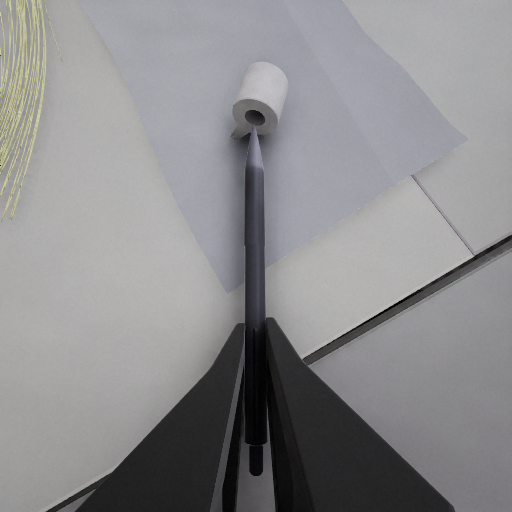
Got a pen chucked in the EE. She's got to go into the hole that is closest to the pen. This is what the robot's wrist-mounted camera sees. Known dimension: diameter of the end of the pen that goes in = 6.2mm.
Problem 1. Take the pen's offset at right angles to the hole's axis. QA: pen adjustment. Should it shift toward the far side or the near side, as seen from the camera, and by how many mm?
Near side, 2.0 mm
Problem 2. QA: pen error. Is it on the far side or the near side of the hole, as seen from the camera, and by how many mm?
Far side, 2.0 mm
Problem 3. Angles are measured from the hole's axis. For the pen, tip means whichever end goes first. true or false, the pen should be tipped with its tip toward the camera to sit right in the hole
true
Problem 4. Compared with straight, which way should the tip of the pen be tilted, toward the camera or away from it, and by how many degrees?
Toward the camera, 3°
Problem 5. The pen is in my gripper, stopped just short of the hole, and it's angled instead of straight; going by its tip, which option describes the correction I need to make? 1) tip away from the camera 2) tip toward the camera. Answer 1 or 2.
2
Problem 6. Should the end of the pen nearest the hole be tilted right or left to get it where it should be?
right
